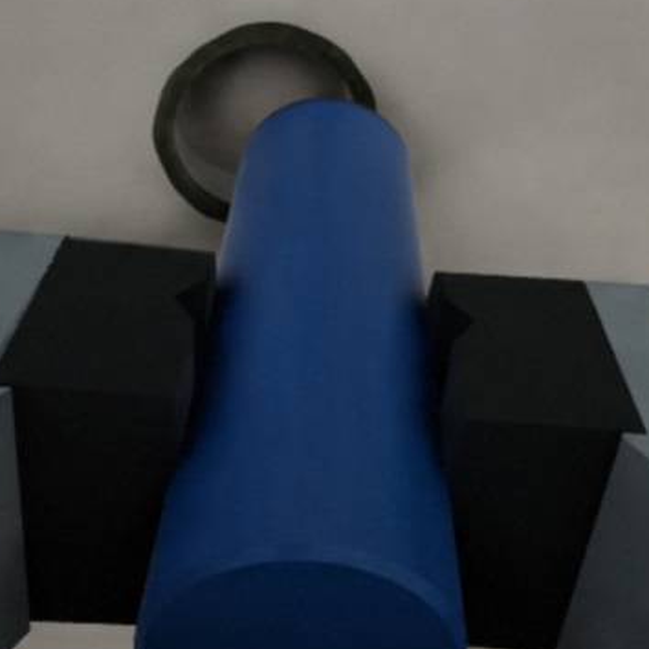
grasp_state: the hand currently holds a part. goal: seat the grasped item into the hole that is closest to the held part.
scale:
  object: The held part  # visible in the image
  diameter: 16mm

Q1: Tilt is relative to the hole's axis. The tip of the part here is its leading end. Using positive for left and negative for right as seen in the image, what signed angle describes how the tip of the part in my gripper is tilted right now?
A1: -10°

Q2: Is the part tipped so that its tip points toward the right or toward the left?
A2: Its tip points toward the right.

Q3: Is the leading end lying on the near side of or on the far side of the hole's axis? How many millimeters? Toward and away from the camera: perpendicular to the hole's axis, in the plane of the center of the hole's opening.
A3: Far side, 3 mm

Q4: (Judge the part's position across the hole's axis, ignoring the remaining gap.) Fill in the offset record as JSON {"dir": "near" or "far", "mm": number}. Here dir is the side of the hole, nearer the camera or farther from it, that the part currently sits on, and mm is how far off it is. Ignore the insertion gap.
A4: {"dir": "far", "mm": 3}

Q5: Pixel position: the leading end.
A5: (325, 173)

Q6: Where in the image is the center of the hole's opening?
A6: (267, 131)

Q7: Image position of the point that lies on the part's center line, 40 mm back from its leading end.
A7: (307, 514)

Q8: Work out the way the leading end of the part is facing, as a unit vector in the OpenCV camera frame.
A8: [0.00, -0.48, 0.88]

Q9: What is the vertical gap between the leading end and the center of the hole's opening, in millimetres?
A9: 5 mm

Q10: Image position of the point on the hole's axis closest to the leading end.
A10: (272, 154)

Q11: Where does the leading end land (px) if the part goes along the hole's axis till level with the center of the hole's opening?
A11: (317, 149)

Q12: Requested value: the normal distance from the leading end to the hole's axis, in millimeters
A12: 5 mm
